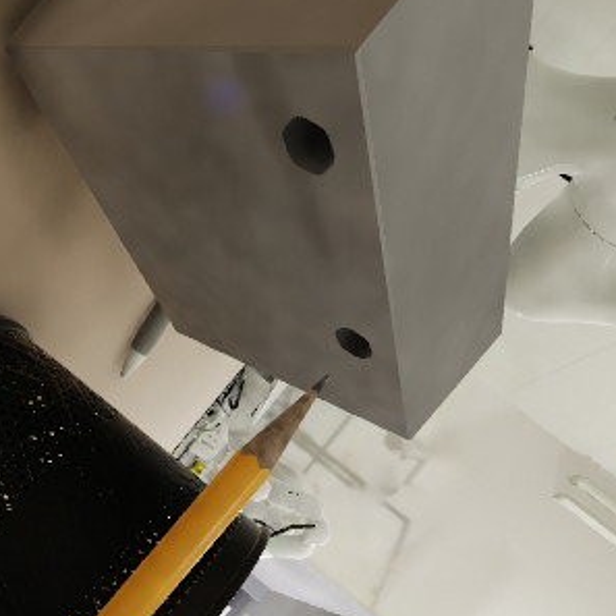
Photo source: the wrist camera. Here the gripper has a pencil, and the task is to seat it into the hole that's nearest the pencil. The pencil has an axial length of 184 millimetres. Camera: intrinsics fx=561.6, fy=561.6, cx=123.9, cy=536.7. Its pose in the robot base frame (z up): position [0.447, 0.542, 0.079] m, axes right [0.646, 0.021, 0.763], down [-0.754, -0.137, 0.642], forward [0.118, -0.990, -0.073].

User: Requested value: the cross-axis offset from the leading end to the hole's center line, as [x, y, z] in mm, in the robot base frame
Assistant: [0.4, -2.7, -0.2]

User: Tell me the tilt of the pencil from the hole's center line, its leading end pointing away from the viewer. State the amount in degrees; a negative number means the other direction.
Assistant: 0.4

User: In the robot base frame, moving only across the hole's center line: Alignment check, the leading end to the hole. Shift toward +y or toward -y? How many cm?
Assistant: -y, 0.27 cm

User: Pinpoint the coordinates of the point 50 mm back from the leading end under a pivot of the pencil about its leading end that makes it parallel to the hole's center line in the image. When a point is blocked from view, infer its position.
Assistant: (142, 595)

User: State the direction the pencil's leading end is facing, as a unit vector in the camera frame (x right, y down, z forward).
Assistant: [0.65, -0.76, -0.02]

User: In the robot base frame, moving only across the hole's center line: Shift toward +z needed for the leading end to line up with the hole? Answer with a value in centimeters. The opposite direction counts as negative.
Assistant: -0.02

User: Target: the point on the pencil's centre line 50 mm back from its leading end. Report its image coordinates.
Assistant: (141, 595)

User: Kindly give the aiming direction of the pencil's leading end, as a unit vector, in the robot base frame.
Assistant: [0.99, 0.14, 0.00]

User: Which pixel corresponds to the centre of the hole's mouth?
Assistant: (353, 343)

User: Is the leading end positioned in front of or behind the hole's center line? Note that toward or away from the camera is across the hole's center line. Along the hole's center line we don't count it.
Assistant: in front

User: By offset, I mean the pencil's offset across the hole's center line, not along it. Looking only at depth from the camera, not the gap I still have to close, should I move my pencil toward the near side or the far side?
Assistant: Toward the far side.

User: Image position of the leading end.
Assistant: (327, 375)

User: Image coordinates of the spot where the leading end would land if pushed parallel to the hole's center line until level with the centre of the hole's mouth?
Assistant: (359, 338)
